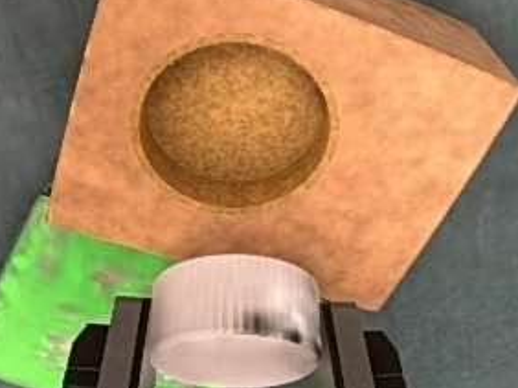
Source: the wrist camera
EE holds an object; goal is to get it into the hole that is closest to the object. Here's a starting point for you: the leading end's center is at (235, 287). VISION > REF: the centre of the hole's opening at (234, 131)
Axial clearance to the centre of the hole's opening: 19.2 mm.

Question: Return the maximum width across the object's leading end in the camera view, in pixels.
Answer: 165 px
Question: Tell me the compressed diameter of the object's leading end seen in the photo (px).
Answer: 70 px
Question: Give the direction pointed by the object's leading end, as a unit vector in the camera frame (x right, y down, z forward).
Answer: [0.02, -0.83, 0.55]
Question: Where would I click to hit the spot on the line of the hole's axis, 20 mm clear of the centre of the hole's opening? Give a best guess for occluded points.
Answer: (234, 191)
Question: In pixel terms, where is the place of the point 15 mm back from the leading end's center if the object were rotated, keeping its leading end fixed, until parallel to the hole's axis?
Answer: (235, 347)
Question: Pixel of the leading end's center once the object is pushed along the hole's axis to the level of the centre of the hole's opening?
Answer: (235, 225)
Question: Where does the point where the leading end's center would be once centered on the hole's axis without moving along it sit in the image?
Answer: (234, 188)
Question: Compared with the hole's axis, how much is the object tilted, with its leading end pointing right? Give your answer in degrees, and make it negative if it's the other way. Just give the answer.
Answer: 1
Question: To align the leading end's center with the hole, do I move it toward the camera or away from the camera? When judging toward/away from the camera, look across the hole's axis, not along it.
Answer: toward
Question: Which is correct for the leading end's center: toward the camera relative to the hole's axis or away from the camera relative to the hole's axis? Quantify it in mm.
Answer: away, 23 mm
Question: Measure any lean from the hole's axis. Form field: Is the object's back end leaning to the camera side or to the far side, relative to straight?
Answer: The back end leans 20° to the far side.
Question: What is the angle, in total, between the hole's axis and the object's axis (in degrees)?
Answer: 20°
